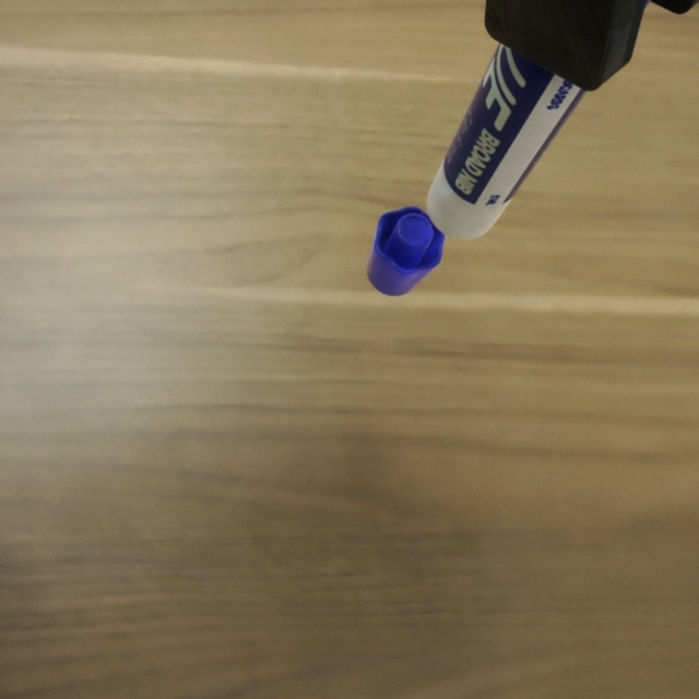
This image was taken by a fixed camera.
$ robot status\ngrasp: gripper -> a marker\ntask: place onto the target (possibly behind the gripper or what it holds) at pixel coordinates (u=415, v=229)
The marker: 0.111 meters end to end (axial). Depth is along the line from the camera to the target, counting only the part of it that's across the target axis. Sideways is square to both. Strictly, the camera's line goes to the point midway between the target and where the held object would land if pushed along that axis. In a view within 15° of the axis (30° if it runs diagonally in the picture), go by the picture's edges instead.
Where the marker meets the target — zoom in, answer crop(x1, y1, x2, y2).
crop(330, 100, 540, 310)
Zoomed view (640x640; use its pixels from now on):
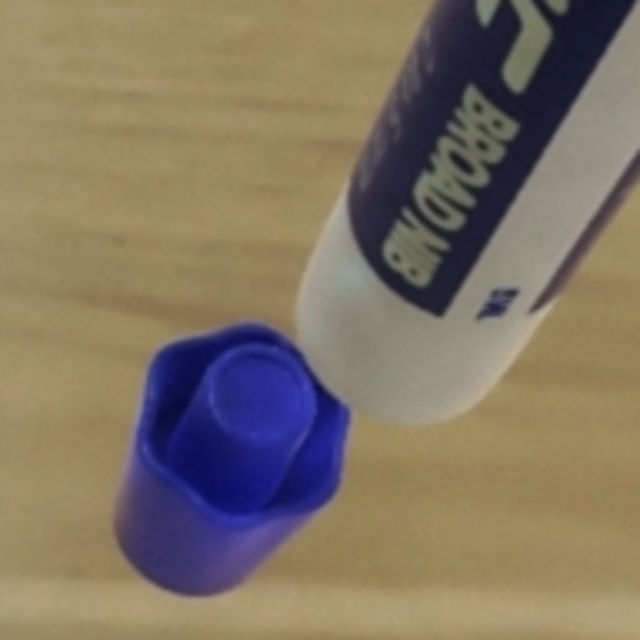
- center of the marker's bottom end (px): (400, 327)
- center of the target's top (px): (260, 395)
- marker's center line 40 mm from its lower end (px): (573, 31)
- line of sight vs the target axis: 29 degrees
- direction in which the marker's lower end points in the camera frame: [-0.14, 0.29, 0.95]
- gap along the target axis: 18.6 mm
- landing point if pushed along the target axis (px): (338, 426)
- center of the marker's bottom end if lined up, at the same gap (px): (316, 293)

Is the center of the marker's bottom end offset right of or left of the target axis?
right
